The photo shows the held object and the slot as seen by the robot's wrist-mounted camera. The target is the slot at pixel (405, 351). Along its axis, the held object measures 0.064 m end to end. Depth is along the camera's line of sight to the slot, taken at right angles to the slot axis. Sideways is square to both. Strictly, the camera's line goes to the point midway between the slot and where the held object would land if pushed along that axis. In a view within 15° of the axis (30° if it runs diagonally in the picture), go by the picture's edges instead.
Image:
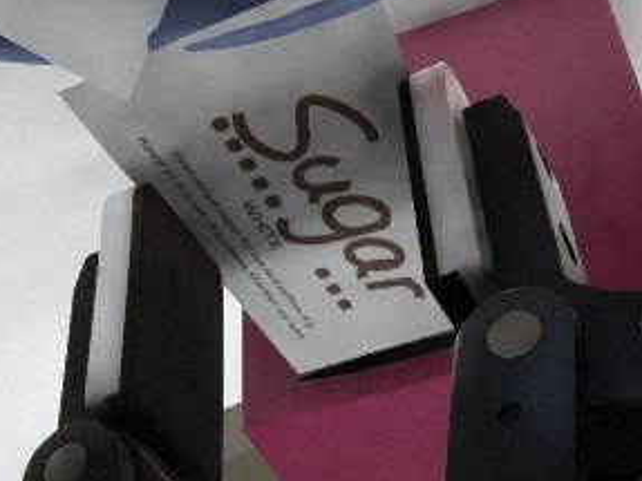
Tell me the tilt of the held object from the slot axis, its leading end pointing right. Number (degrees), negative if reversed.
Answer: 1
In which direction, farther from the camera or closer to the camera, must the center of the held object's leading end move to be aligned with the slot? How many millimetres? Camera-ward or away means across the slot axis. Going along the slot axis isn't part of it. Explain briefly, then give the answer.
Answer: Leading end at (400, 343), slot at (405, 351)
Gap along the axis ≈ 10.8 mm
Pushed straight in, it lands at (423, 382)
Its miss has a component of 36.0 px closer to the camera
Scale that way ≈ 5.26 px/mm
Offset = 36.0 / 5.26 = 6.8 mm
Final answer: Farther, 6.8 mm
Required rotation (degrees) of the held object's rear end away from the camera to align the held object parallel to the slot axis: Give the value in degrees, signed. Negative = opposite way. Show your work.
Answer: Leading end at (400, 343)
50 mm back along its center line: (255, 108)
If it were straight, that would be at (268, 121)
The difference has a component of 18.2 px farther from the camera
At about 4.99 px/mm, that's 18.2 / 4.99 = 3.6 mm
Its rear end leans asin(3.6 / 50) = 4° that way, so its leading end points closer to the camera
Final answer: -4
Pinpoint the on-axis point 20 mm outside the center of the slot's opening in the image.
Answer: (361, 277)
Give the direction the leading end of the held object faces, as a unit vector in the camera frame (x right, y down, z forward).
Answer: [0.44, 0.73, 0.53]
